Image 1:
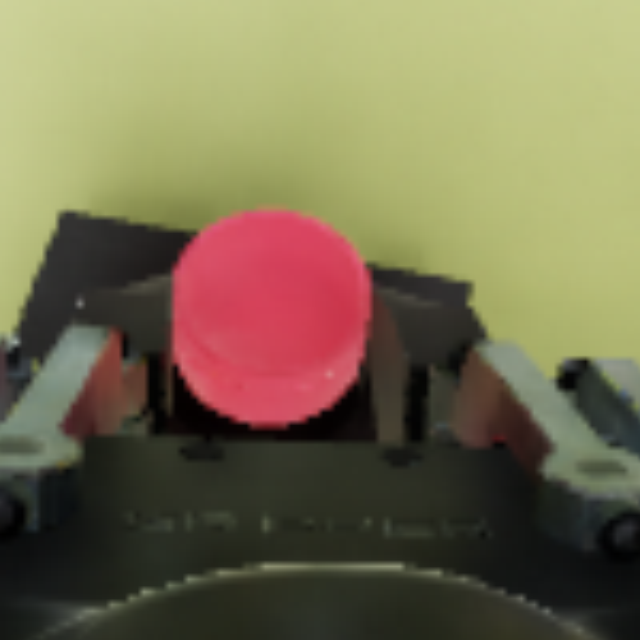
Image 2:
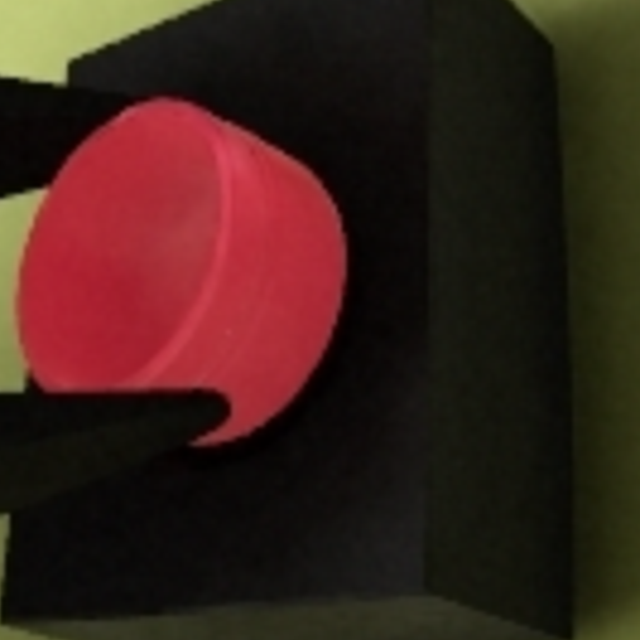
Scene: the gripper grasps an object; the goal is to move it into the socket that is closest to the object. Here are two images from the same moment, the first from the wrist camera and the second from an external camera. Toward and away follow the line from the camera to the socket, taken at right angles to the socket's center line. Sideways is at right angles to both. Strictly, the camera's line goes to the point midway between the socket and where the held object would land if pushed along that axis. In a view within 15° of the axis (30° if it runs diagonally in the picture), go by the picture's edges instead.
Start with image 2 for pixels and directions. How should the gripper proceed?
Tilt the object's tail end 4° up in the image and 3° toward the camera, pivoting on its leading end. Shift the object 1.6 mm down in the image and 2.8 mm away from the camera. Then push it straight in.
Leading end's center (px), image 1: (268, 345)
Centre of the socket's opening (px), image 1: (263, 365)
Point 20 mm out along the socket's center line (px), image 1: (265, 294)
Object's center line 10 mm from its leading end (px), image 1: (270, 315)
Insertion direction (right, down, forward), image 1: [0.02, 0.62, 0.78]
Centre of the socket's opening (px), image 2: (224, 311)
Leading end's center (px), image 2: (239, 302)
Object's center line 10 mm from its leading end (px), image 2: (173, 273)
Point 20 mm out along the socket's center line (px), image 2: (99, 242)
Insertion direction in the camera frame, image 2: [0.63, 0.36, 0.69]
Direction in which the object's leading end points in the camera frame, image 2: [0.70, 0.32, 0.64]
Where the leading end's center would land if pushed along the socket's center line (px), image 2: (247, 307)
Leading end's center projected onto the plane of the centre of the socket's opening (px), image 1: (268, 350)
